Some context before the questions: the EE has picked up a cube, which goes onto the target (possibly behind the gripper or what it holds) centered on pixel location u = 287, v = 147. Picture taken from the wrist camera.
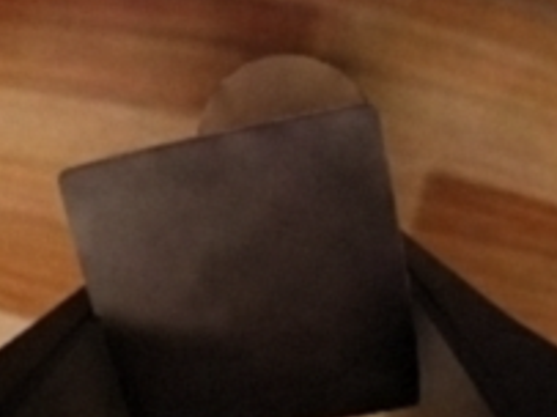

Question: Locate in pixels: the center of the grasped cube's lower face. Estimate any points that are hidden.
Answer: (255, 256)
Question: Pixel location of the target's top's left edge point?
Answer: (195, 146)
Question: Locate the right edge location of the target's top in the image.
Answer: (381, 149)
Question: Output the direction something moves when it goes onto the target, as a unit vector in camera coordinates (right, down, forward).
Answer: [0.07, -0.30, 0.95]
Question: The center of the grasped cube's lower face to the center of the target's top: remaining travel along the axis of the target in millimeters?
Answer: Unclear when looking along the axis: roughly 22 to 33 mm. A look from the side would help.
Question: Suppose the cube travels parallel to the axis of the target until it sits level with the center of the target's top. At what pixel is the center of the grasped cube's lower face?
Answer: (272, 196)
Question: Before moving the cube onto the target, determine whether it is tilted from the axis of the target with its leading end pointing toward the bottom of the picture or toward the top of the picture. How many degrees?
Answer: down, 5°
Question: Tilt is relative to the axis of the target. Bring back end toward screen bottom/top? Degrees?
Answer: Toward screen bottom, 5°
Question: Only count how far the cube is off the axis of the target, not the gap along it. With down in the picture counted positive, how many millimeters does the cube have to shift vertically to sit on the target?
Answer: -7.9 mm
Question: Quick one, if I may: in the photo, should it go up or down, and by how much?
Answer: Up, 7.9 mm
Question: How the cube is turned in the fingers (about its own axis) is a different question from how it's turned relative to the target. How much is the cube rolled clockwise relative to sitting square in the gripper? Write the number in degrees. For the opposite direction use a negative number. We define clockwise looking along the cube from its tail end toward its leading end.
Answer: -7
